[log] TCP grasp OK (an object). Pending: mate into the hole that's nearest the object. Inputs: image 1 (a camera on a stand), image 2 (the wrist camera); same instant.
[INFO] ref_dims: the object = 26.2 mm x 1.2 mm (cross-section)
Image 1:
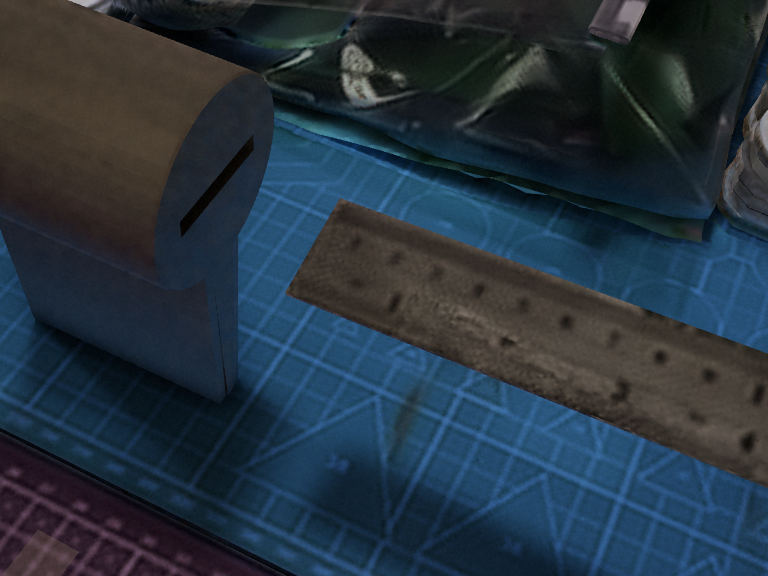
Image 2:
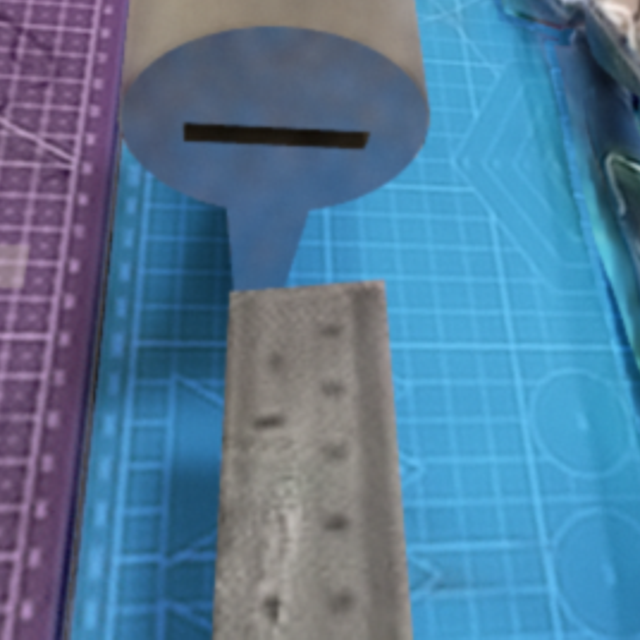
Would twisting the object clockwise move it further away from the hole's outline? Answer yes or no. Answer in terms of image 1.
No

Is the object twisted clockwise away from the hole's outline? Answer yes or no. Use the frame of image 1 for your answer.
No

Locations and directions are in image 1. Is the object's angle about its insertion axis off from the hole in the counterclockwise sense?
Yes.

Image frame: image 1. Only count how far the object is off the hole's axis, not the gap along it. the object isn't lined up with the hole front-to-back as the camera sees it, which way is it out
back, away from the camera

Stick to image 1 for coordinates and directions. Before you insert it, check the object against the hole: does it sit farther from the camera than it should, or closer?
Farther

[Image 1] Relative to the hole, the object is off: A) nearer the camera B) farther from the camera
B

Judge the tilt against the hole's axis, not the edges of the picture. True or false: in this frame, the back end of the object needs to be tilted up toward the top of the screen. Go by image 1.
False

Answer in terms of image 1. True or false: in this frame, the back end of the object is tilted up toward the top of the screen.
True

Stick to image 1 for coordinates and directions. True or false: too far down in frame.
True

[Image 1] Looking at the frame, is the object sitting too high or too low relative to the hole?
Too low

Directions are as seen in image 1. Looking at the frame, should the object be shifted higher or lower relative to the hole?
Higher

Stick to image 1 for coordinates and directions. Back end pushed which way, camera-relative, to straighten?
Away from the camera.

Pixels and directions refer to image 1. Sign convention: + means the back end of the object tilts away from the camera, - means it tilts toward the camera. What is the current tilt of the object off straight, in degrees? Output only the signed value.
-5
